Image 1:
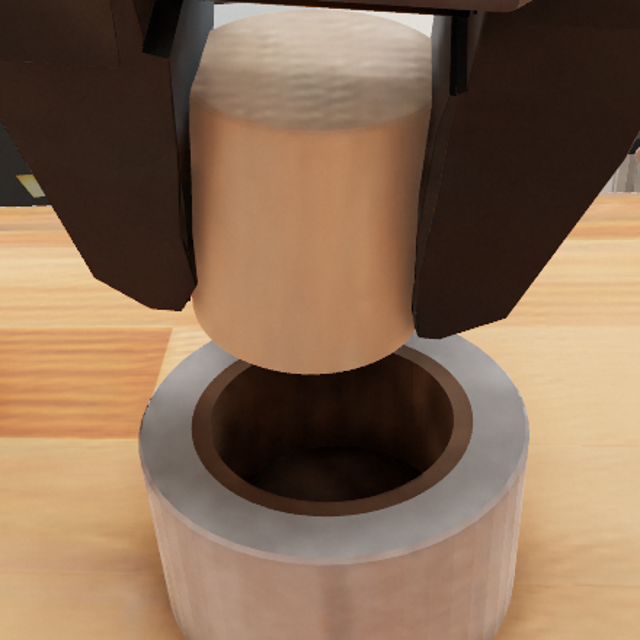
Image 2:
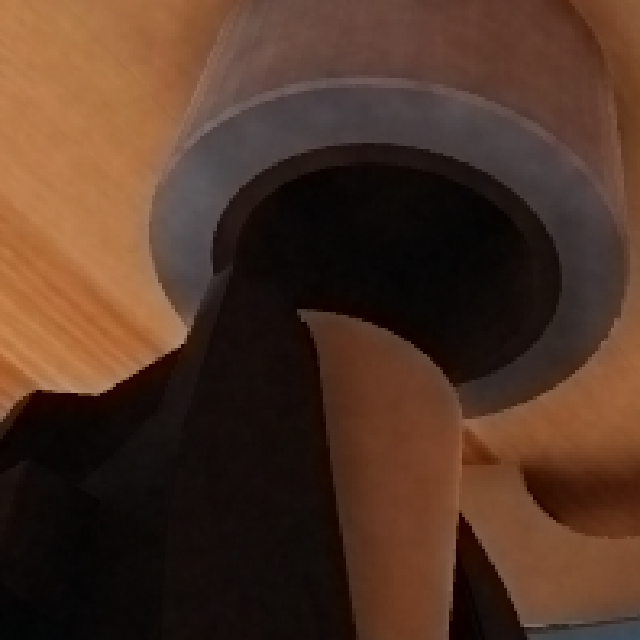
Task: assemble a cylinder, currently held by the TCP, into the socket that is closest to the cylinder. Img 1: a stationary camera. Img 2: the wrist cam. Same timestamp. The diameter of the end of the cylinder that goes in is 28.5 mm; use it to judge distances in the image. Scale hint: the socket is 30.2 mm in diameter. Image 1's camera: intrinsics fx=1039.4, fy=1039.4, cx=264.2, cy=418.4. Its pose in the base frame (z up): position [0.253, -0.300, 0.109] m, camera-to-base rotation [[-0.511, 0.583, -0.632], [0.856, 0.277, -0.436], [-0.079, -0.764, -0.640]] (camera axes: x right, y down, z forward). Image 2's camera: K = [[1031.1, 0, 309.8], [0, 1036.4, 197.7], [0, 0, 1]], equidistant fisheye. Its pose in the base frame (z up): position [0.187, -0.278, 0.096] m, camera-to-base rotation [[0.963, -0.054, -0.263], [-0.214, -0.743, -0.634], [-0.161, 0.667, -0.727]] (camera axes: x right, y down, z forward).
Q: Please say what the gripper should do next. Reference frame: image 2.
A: Tilt the cylinder's back end 6° to the far side, pivoting on its leading end. Move the cylinder 4.2 mm right and 7.5 mm to the near side. Then slide it straight in.

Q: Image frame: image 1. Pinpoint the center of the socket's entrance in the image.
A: (330, 415)

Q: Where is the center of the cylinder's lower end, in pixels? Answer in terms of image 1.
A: (307, 300)

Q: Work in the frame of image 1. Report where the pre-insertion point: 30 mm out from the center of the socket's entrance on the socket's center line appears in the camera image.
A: (319, 197)

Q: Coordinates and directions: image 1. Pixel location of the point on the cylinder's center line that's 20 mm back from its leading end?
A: (311, 154)

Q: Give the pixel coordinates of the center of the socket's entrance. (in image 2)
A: (384, 282)

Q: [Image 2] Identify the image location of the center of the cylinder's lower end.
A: (316, 414)

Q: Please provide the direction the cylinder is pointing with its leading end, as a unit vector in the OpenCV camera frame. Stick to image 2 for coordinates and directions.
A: [0.16, -0.59, 0.79]

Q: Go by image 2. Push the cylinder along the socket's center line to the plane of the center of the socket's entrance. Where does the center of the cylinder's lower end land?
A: (334, 324)

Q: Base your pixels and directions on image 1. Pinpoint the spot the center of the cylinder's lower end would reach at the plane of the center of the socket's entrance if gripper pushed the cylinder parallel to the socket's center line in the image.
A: (312, 375)

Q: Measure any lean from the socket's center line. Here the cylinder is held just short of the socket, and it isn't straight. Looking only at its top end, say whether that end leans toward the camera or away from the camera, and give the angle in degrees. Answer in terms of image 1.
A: Toward the camera, 4°

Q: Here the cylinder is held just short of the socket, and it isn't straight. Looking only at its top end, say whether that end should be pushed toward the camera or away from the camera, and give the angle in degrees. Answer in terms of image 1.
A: Away from the camera, 4°
